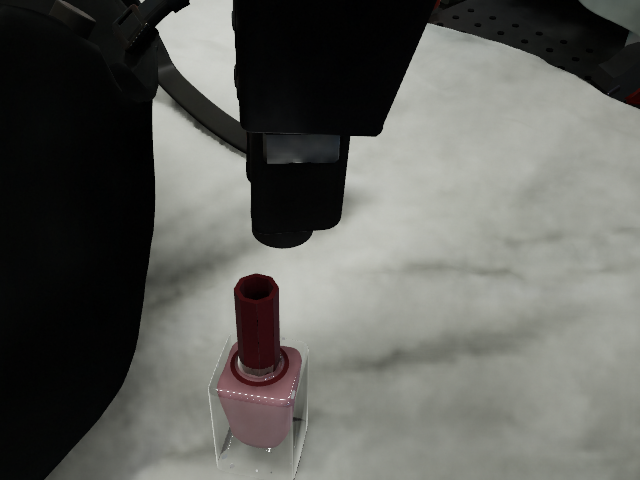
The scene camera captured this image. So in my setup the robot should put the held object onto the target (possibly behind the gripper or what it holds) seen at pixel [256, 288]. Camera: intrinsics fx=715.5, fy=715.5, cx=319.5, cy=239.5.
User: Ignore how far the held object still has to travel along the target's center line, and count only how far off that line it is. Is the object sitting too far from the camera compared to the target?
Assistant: Yes

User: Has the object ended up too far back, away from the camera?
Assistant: Yes

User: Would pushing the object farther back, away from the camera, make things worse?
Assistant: Yes

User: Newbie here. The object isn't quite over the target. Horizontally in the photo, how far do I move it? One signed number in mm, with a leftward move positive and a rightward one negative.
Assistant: +7.8 mm

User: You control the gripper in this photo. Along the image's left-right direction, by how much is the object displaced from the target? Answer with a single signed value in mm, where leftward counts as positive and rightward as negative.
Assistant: -7.8 mm
